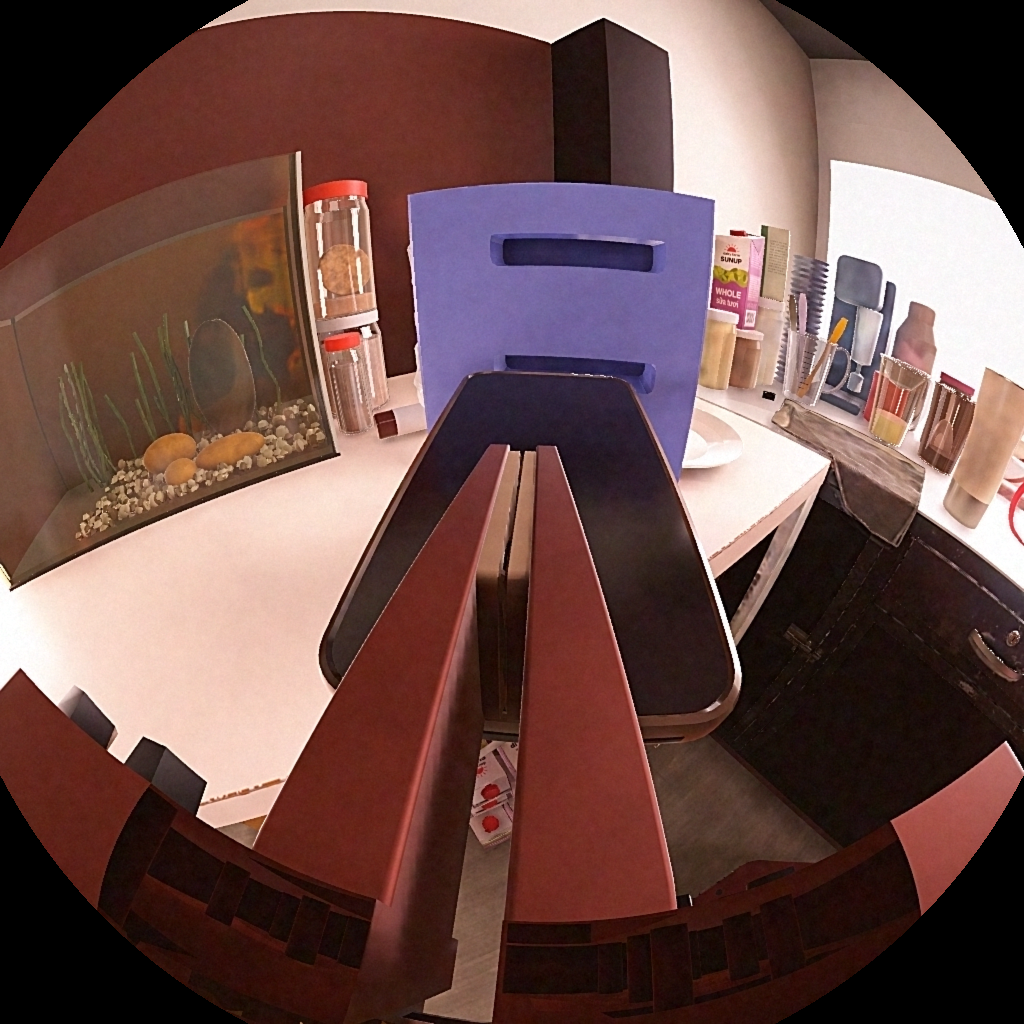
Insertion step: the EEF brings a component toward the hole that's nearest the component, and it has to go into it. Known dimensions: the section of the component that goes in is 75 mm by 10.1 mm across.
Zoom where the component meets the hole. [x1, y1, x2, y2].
[400, 180, 760, 540]
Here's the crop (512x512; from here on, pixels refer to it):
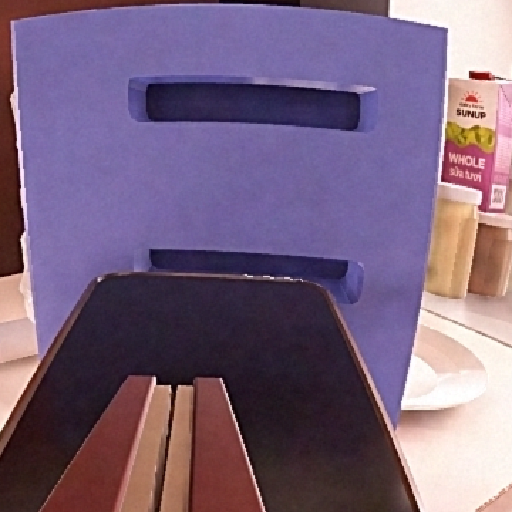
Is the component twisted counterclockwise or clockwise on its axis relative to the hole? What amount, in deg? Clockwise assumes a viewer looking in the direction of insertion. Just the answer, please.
0.9 deg clockwise
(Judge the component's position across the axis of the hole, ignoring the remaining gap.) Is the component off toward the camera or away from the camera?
away from the camera
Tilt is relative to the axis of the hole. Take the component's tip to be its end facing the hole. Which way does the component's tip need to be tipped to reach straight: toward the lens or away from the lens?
Away from the lens, by 2.4°.
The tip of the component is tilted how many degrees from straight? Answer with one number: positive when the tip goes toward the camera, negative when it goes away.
+2.4°
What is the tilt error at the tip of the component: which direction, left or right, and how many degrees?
Left, 3.7°
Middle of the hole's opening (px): (248, 274)
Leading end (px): (210, 286)
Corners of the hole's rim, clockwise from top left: (132, 248), (365, 262), (360, 305), (134, 291)
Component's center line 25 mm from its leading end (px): (208, 314)
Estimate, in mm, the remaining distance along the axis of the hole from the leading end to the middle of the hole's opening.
Unclear when looking along the axis: about 0 to 19 mm. A side view would help.
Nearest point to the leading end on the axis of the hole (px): (247, 287)
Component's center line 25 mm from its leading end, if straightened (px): (203, 310)
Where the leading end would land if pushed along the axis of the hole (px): (213, 273)
